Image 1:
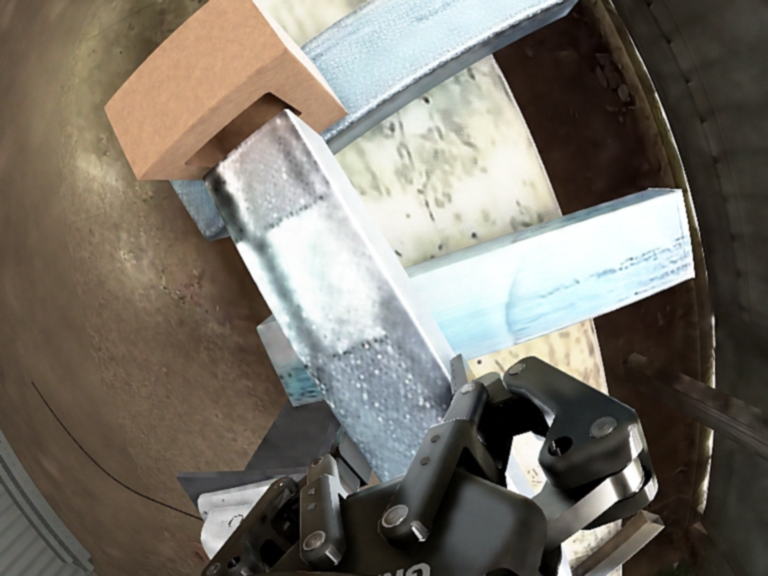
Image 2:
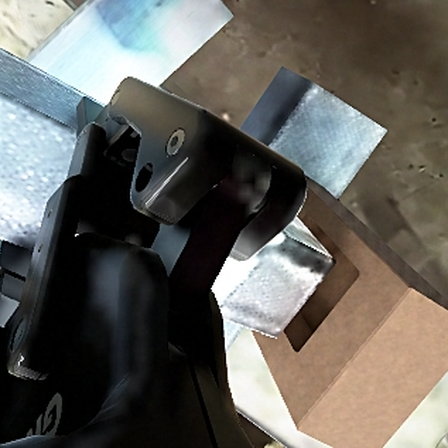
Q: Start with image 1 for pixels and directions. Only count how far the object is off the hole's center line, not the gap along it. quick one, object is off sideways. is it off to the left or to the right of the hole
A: to the right

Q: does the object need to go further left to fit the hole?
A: yes

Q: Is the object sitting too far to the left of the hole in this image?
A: No

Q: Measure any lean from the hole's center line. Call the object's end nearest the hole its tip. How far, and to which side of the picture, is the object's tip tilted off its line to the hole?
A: 3° to the right

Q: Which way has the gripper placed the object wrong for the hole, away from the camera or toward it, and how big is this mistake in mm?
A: Away from the camera, 3 mm.

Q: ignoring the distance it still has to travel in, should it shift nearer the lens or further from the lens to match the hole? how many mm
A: nearer the lens, 3 mm

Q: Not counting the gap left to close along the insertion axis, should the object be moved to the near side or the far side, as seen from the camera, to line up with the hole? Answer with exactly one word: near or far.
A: near

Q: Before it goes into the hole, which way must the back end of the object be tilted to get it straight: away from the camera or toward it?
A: The back end must be tilted 10° away from the camera.
